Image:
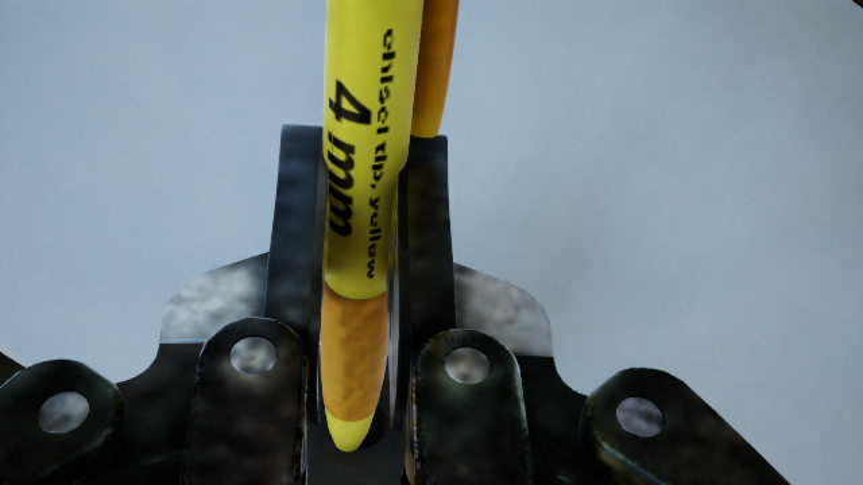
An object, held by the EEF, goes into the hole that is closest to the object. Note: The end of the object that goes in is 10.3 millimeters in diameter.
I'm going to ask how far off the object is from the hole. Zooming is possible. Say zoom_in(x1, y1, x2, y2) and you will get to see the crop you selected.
zoom_in(230, 265, 450, 485)
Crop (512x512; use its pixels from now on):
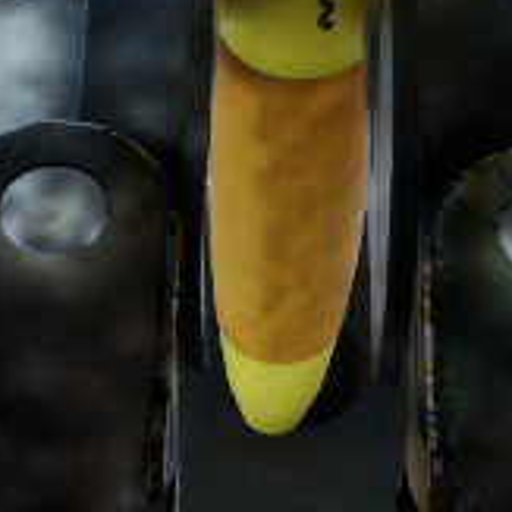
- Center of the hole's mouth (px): (300, 368)
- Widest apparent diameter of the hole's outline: 133 px
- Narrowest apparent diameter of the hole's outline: 115 px
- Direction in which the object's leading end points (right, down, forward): [-0.09, 0.67, 0.74]
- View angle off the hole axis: 31.4°
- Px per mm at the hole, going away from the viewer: 10.3
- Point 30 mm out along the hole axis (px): (314, 155)
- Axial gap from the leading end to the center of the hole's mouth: 0.7 mm
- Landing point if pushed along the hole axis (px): (273, 414)
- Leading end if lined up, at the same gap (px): (300, 363)
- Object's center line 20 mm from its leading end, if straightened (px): (280, 274)
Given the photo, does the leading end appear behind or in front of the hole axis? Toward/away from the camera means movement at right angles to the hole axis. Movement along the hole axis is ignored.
In front
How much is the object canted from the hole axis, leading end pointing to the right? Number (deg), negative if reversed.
-0.2
